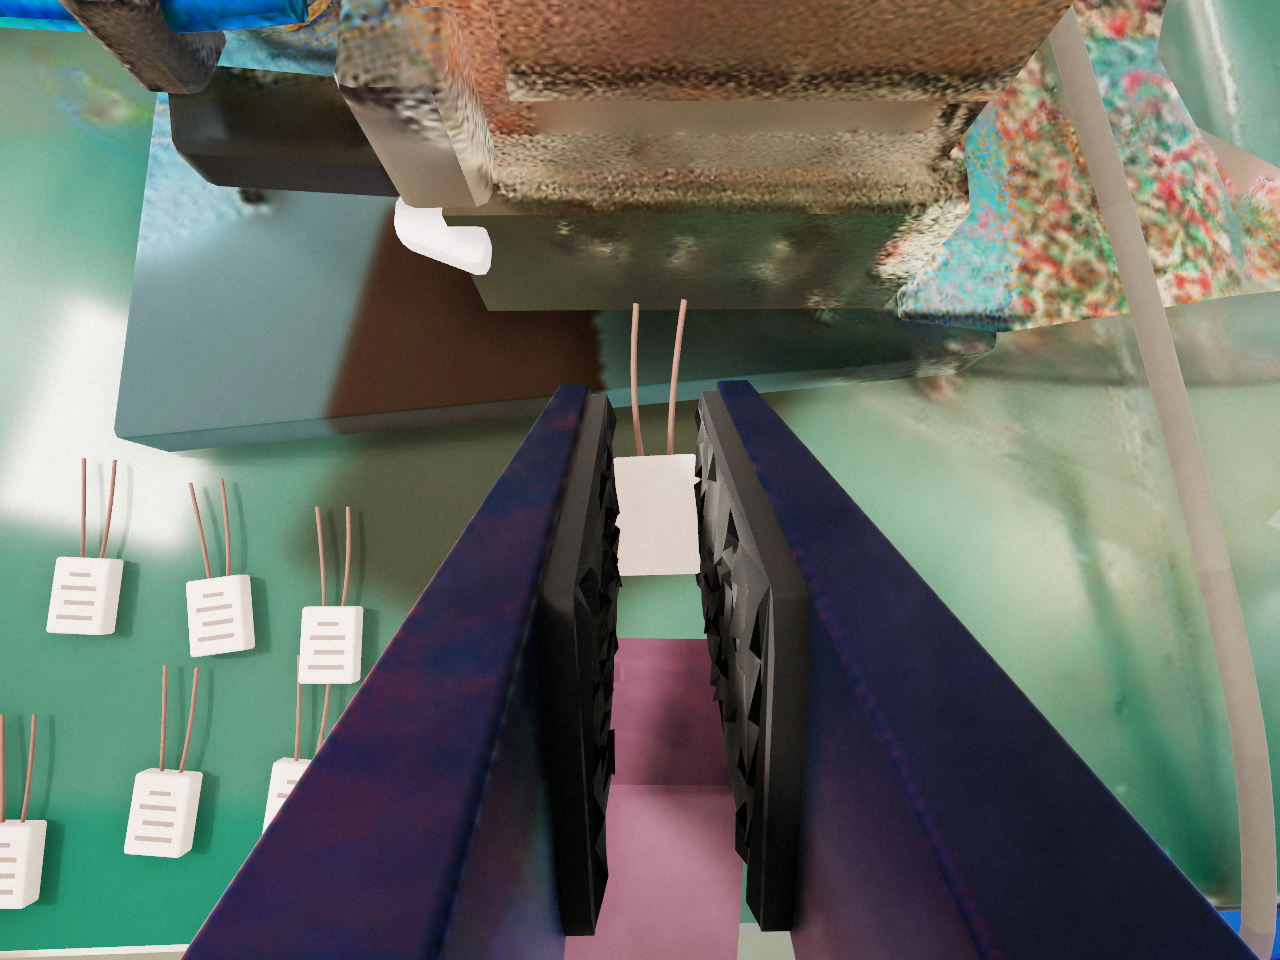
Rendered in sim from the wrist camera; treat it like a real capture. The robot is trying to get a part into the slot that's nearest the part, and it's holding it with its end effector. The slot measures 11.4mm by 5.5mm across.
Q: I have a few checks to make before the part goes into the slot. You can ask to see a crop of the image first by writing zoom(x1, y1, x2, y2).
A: zoom(420, 210, 1070, 860)
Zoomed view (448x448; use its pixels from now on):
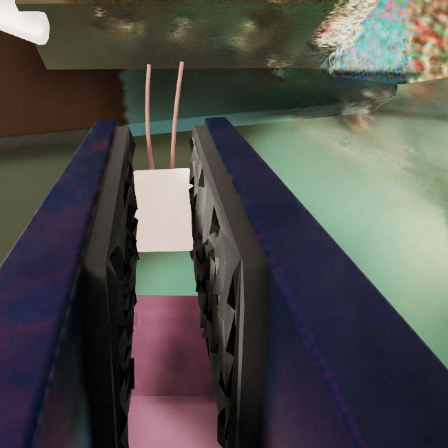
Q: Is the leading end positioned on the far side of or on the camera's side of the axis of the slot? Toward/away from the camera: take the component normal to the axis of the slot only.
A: camera's side
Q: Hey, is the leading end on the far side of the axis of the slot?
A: no
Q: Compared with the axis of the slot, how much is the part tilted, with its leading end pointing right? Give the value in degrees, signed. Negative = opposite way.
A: 3
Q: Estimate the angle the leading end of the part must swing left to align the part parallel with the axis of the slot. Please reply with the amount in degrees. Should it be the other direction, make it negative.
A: 3
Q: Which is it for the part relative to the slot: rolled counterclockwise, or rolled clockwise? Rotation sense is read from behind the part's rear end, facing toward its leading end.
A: clockwise
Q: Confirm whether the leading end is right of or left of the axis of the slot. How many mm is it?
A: right, 9.8 mm
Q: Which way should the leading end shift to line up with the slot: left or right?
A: left
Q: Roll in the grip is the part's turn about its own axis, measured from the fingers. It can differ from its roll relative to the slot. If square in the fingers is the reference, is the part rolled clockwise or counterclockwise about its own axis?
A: clockwise
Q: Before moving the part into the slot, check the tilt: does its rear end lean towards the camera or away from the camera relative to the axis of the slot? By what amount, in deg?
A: away, 19°
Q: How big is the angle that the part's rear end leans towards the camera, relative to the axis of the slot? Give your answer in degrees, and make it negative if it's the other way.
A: -19
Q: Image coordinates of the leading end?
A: (165, 251)
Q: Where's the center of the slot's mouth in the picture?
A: (111, 318)
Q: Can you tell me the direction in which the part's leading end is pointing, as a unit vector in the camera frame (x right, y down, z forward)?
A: [0.03, 1.00, -0.08]
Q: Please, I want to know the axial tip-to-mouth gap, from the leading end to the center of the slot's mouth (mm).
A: 14.9 mm
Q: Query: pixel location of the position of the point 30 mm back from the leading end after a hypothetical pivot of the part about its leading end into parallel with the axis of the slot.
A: (170, 80)
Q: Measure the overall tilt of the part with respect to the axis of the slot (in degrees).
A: 19°
